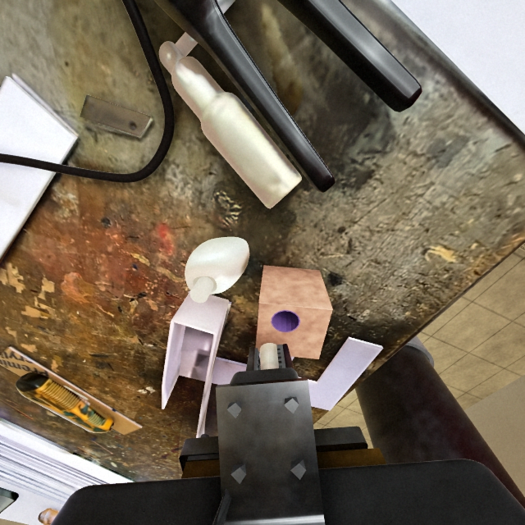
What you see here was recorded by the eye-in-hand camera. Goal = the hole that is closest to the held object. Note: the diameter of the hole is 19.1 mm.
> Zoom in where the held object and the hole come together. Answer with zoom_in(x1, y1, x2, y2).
zoom_in(240, 280, 340, 380)
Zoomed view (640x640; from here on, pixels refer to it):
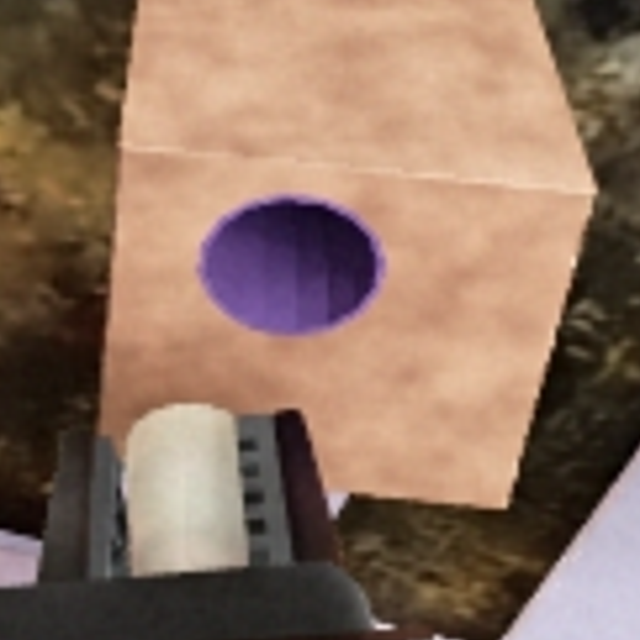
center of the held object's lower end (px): (188, 450)
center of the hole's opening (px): (291, 267)
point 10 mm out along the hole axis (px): (293, 332)
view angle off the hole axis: 43°
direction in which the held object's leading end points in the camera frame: [0.00, -0.42, 0.91]
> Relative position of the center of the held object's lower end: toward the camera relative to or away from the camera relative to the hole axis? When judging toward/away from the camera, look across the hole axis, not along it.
away
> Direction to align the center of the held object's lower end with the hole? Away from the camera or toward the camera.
toward
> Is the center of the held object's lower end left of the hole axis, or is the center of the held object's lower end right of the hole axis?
left
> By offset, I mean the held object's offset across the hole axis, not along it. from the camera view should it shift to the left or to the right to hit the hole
to the right
